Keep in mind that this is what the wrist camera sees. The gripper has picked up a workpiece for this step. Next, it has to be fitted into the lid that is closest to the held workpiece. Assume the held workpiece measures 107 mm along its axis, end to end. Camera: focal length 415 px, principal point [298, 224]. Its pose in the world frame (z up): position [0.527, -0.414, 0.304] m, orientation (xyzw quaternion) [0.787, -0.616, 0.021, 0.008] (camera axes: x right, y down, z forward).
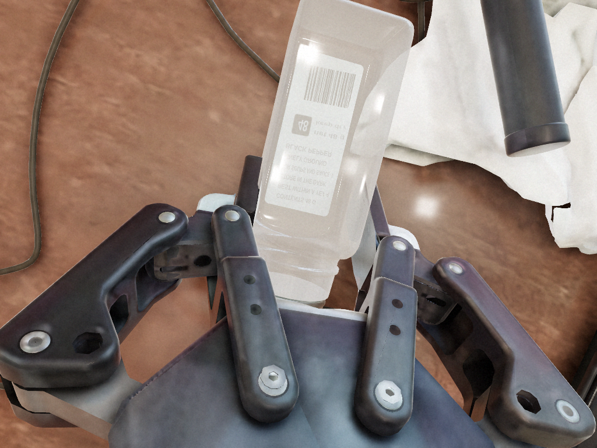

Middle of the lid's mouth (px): [273, 287]
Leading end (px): [285, 285]
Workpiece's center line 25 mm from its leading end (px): [300, 227]
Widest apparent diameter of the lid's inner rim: 100 px
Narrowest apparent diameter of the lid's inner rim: 15 px
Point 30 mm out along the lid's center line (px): [290, 218]
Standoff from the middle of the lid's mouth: 2.5 mm
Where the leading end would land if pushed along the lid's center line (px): [284, 291]
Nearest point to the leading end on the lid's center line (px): [275, 281]
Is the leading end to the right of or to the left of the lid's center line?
Right
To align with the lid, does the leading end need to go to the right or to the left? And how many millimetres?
4.8 mm left
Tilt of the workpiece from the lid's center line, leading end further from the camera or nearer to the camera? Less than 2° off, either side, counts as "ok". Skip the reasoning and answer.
Further
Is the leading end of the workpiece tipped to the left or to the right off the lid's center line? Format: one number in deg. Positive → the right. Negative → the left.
0
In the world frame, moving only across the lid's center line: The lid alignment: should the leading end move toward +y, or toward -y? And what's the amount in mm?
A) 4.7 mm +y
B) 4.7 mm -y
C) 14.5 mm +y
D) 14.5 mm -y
A
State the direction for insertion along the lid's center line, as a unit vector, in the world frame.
[-1.00, 0.00, -0.01]
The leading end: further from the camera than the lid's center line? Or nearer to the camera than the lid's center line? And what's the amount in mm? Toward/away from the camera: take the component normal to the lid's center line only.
Hard to tell from this view: probably between 10.0 mm nearer and 2.0 mm further. I'd look again from closer, or from another side.
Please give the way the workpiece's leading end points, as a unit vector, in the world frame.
[-0.99, -0.01, -0.12]
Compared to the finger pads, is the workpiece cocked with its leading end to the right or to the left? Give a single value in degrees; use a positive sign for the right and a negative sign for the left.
-2
